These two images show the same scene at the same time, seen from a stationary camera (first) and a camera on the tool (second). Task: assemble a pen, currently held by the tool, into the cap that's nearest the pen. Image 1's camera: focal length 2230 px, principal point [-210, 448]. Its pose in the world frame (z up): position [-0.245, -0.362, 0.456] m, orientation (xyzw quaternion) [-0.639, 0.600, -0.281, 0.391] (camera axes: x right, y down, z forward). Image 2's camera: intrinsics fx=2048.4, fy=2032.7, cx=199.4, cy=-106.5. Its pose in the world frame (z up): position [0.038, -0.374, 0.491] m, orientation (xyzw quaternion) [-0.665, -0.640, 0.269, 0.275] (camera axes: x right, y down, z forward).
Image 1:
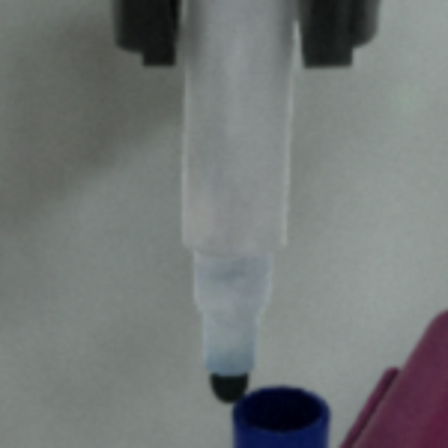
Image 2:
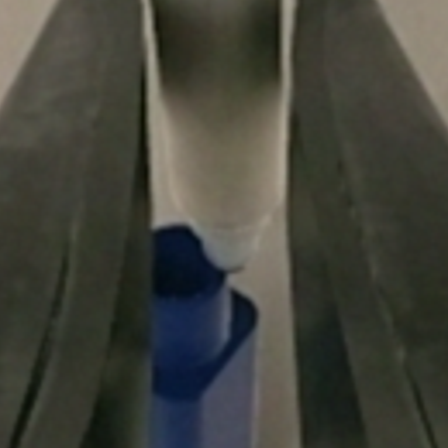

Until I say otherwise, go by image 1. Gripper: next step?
Tilt the pen's rear end 10° nearer to the camera, pivoting on its lower end. Move the pen 4.8 mm to the right. Then slide it straight in.
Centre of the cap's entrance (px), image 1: [280, 410]
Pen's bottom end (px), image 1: [228, 402]
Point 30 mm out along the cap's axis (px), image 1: [283, 114]
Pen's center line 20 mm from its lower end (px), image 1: [235, 196]
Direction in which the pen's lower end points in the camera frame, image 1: [0.05, 0.92, 0.39]
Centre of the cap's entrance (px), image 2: [177, 263]
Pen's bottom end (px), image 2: [232, 261]
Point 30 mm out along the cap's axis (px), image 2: [172, 37]
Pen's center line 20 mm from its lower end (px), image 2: [225, 154]
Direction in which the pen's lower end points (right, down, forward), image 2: [0.04, 0.57, 0.82]
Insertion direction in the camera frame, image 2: [0.01, 0.71, 0.70]
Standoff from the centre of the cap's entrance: 0.7 mm
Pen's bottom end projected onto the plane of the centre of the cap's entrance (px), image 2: [232, 266]
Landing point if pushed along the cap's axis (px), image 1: [228, 408]
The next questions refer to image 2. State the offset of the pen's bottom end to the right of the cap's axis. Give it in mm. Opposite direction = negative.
4.8
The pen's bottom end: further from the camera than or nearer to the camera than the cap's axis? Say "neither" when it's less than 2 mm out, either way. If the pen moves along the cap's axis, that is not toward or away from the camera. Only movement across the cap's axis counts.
neither
